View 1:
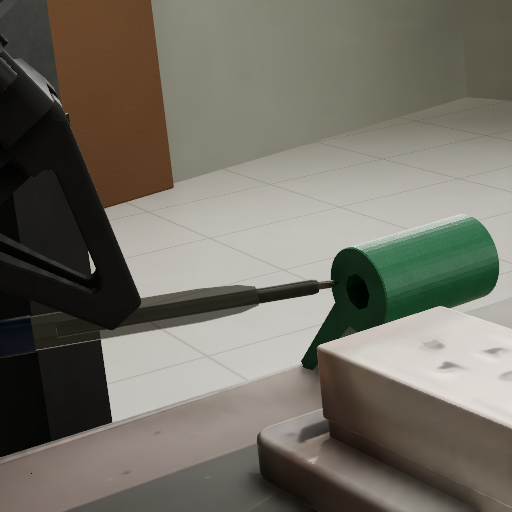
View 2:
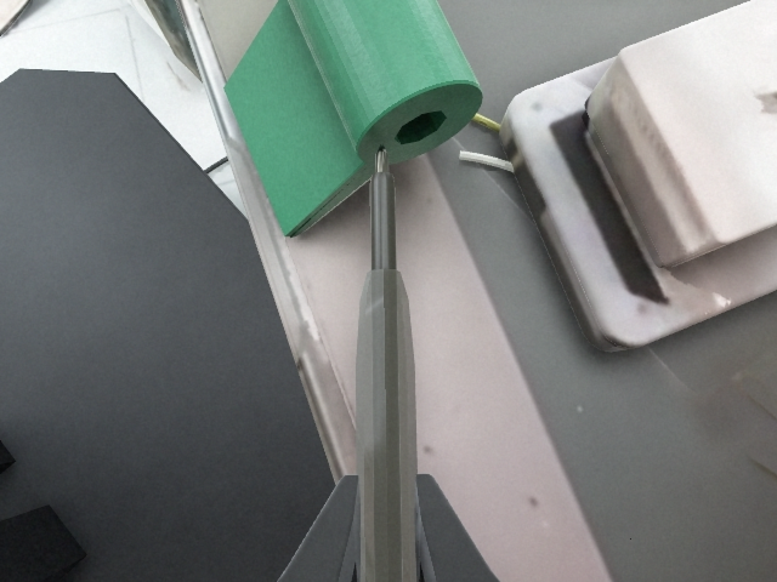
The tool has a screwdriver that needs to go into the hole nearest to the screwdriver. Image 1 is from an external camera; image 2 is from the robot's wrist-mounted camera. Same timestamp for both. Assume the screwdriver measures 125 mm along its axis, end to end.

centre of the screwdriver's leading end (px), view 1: (339, 282)
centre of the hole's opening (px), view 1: (357, 291)
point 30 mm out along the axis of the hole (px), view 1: (287, 314)
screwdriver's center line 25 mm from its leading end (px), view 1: (270, 293)
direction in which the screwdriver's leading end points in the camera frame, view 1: [0.97, -0.16, 0.17]
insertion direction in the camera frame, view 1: [0.82, -0.24, 0.51]
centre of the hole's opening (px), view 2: (420, 128)
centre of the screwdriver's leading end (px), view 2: (381, 142)
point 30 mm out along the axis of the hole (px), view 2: (475, 244)
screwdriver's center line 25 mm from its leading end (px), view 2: (383, 249)
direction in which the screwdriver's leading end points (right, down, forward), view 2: [-0.02, -0.98, 0.17]
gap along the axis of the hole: 0.4 mm
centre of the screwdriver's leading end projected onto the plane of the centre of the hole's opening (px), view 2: (381, 140)
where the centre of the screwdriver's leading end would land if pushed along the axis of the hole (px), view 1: (340, 282)

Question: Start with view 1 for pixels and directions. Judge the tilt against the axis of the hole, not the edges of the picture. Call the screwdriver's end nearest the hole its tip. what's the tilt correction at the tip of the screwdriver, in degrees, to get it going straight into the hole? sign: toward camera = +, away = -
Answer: -21°

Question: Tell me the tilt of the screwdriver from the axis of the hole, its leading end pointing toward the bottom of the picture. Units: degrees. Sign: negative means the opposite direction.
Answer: 8

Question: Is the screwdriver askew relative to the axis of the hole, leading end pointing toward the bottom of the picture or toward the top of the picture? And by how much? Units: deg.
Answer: down, 8°

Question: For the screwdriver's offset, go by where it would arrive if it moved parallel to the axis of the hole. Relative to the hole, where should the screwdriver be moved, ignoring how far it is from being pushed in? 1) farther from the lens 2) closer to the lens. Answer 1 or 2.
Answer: 2

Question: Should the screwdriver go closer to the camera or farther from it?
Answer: Closer
